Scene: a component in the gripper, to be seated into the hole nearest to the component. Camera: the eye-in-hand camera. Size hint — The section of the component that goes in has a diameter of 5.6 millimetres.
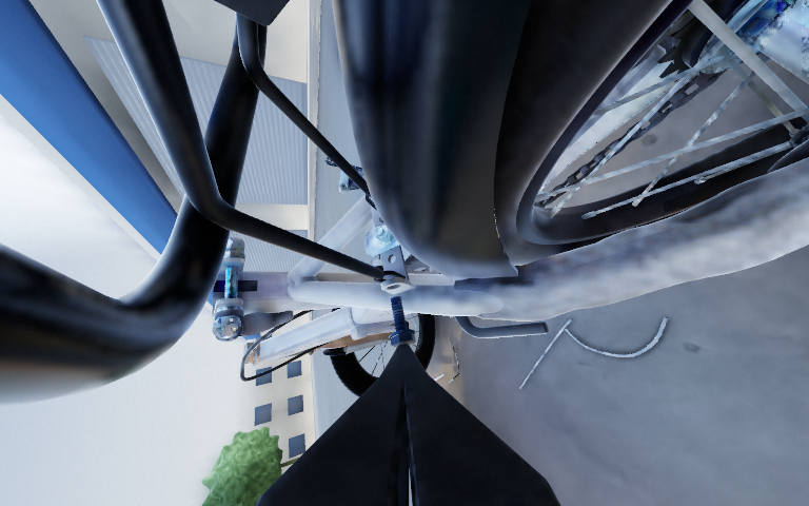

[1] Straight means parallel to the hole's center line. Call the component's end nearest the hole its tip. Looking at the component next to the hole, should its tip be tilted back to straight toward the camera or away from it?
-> Its tip should be tilted back toward the camera.
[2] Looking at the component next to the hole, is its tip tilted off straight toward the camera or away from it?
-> Its tip is tilted off away from the camera.
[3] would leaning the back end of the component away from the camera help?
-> yes
